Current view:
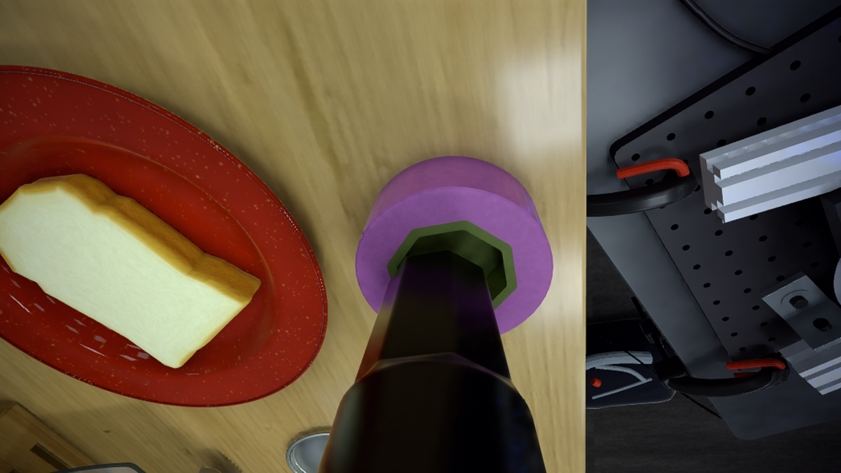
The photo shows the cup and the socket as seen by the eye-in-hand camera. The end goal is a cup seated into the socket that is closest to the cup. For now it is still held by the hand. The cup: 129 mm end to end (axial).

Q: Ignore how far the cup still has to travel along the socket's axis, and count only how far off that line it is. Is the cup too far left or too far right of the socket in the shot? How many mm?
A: Left, 6.6 mm
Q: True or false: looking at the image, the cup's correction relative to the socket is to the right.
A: True
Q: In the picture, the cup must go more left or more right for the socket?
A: More right
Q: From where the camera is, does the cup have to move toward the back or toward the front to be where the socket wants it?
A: front
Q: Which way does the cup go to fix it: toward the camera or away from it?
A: Toward the camera, 6.9 mm.
